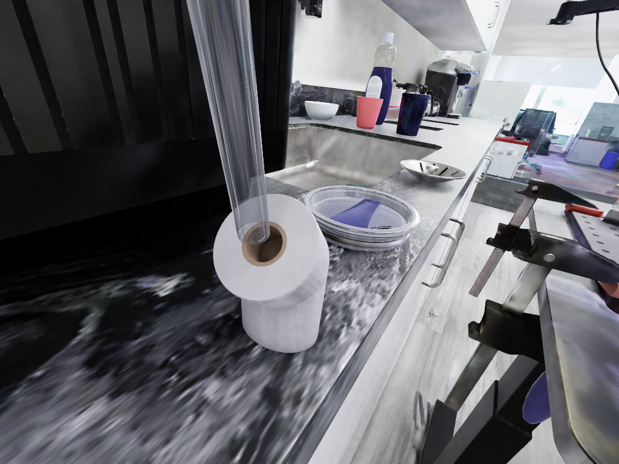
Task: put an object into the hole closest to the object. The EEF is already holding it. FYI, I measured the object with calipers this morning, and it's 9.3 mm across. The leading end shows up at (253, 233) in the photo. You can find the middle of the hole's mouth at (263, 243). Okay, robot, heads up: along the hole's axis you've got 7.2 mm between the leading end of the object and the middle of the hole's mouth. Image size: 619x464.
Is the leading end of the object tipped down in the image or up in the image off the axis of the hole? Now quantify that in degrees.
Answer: Down, 23 degrees
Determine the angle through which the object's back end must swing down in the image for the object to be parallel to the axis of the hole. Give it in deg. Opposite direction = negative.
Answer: +23
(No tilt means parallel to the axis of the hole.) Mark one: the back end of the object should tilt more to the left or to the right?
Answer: left
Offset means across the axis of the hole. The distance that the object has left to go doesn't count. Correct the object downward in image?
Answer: Yes
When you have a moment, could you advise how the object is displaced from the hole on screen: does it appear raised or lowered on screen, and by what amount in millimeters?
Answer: Raised, 0.6 mm
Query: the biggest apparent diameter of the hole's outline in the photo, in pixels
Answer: 39 px
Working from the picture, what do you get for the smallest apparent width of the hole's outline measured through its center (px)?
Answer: 34 px
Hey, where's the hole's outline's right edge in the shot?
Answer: (282, 241)
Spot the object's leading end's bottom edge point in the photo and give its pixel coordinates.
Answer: (251, 245)
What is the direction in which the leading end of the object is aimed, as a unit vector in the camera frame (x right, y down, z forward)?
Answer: [-0.04, 0.70, 0.71]
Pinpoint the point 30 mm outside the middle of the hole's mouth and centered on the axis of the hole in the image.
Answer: (210, 199)
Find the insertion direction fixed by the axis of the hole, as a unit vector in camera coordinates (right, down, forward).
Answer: [0.22, 0.35, 0.91]
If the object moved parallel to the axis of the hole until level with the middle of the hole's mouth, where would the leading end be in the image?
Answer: (263, 241)
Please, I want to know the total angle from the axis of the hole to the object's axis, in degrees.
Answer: 28 degrees
